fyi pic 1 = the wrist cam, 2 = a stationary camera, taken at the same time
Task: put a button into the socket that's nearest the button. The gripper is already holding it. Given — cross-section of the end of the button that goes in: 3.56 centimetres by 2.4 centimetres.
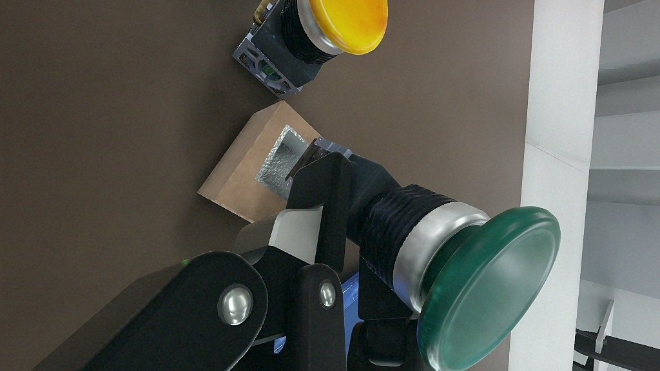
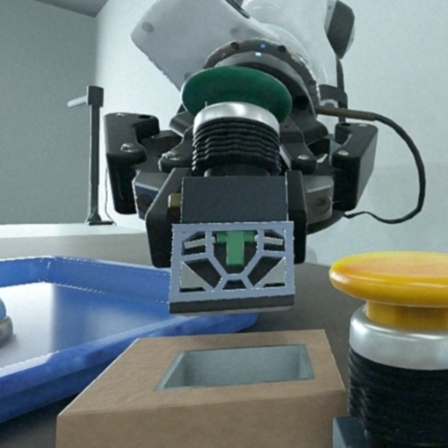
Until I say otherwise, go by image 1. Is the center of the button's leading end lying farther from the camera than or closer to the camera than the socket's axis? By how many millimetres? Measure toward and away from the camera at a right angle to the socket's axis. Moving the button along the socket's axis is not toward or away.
farther, 2 mm
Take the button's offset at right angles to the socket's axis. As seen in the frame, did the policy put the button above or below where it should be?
Below
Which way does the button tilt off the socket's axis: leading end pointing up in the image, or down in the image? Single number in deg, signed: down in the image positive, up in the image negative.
-16
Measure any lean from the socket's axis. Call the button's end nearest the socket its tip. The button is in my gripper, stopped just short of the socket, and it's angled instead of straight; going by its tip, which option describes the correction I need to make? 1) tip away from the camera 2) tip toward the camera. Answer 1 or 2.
2
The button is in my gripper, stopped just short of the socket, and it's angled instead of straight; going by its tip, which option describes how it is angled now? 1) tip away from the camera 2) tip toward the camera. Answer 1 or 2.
1
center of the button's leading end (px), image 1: (325, 180)
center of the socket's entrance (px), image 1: (303, 176)
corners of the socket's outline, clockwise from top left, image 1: (288, 129), (340, 175), (317, 218), (257, 177)
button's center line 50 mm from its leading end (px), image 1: (402, 234)
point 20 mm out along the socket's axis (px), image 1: (327, 177)
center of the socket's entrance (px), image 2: (242, 363)
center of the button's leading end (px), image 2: (236, 311)
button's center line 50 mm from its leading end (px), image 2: (239, 165)
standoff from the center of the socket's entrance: 16 mm
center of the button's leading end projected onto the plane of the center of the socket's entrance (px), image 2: (235, 364)
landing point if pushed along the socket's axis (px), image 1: (306, 178)
